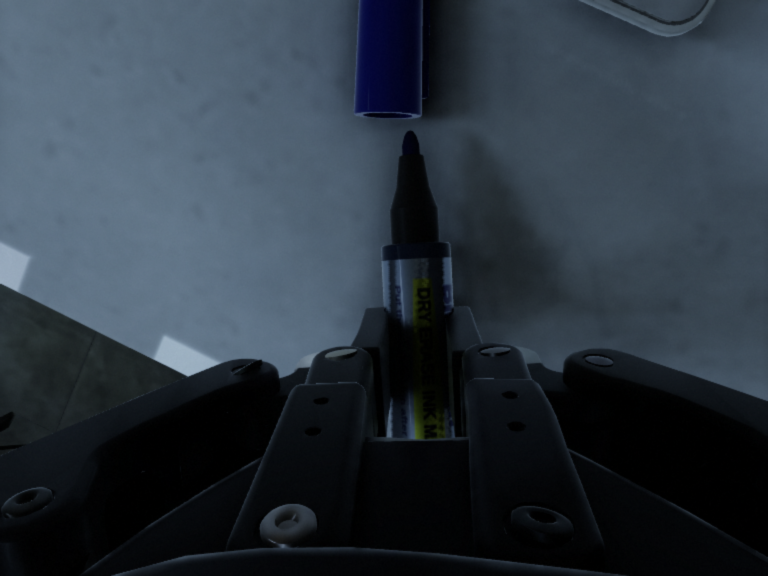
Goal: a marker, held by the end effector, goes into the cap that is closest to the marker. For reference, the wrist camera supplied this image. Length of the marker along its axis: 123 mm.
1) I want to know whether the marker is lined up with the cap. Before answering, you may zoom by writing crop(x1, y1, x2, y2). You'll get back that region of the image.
crop(330, 70, 490, 230)
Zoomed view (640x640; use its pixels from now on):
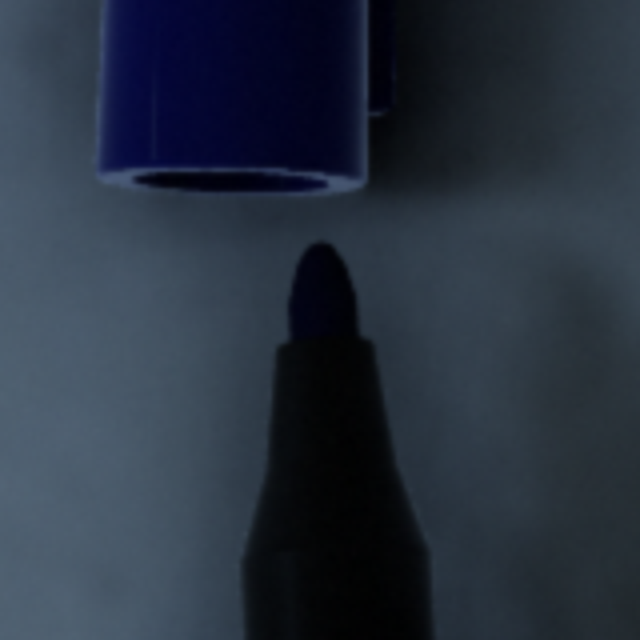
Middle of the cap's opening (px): [230, 182]
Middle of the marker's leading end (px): [319, 241]
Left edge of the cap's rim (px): [131, 179]
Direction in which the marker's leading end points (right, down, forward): [-0.05, -1.00, -0.02]
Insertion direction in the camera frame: [0.03, -0.98, -0.19]
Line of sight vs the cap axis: 83.9°
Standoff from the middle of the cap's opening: 4.2 mm
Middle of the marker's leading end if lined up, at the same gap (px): [228, 246]
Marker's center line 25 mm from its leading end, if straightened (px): [306, 618]
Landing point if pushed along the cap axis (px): [321, 175]

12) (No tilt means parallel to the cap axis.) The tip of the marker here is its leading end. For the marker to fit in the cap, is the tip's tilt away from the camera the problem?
Yes

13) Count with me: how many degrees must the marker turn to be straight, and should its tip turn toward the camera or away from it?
9.7 degrees, toward the camera.

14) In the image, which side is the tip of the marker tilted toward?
Left

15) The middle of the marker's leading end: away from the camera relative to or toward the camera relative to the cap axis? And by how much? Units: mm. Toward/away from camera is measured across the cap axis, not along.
Unclear from this view: probably between 9.0 mm toward and 2.0 mm away. A closer look or another angle would help.
